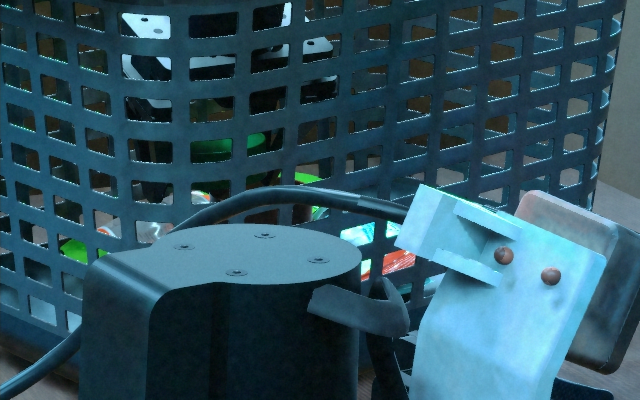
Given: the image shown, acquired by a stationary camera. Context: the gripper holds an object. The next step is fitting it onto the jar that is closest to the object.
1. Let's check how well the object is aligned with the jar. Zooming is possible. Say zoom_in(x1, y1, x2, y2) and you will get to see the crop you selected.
zoom_in(0, 0, 380, 380)
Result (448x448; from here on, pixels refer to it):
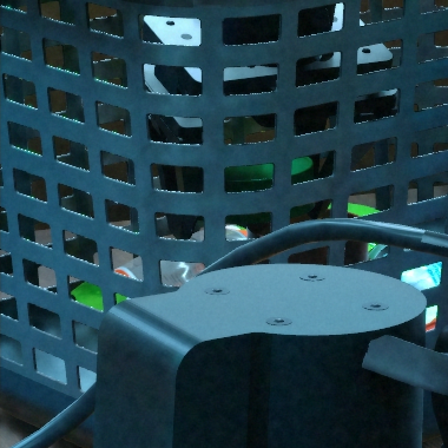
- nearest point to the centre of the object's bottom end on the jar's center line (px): (307, 197)
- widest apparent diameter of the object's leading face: 137 px
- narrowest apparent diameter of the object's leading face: 35 px
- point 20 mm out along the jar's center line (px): (307, 184)
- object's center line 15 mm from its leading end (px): (245, 175)

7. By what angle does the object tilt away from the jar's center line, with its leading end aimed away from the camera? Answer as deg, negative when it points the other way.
-1

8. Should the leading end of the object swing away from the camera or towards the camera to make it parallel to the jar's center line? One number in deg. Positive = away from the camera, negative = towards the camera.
1
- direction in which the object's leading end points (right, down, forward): [0.02, 0.96, 0.27]
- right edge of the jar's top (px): (368, 223)
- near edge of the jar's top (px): (308, 242)
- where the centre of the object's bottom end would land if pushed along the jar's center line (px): (246, 233)
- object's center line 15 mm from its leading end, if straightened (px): (246, 175)

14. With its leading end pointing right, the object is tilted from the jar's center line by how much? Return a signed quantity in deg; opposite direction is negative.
1
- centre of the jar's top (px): (307, 224)
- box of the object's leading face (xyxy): [177, 188, 314, 224]

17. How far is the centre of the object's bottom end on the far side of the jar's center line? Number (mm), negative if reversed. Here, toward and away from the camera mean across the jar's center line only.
-14.4
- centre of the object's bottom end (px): (246, 206)
